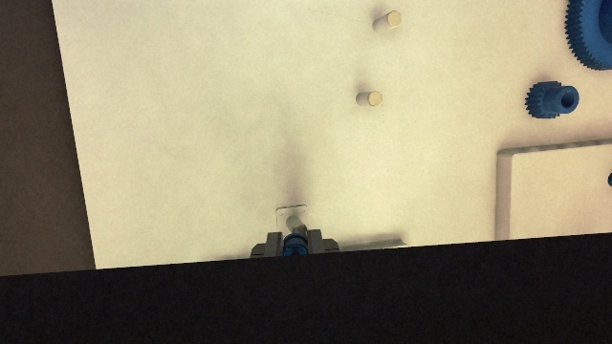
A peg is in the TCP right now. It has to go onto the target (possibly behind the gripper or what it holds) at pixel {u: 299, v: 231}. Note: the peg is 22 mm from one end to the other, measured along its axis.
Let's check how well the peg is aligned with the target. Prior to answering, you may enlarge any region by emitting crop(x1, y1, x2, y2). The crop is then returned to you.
crop(240, 190, 340, 290)
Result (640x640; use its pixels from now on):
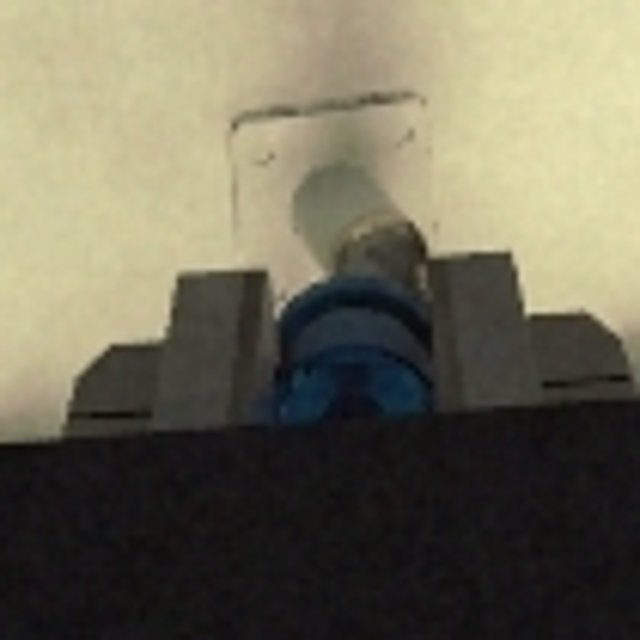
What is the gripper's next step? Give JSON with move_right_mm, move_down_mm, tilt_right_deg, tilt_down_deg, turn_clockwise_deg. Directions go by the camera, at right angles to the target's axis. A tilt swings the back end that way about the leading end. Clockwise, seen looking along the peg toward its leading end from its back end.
{"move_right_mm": 2.7, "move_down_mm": -6.0, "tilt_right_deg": 13, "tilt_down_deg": -1, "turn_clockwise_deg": 0}
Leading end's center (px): (356, 355)
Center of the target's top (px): (381, 266)
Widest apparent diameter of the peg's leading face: 180 px
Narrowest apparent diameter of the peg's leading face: 167 px
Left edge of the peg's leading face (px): (266, 355)
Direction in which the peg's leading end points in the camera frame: [-0.02, -0.19, 0.98]
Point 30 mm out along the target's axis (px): (480, 403)
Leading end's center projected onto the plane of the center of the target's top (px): (348, 342)
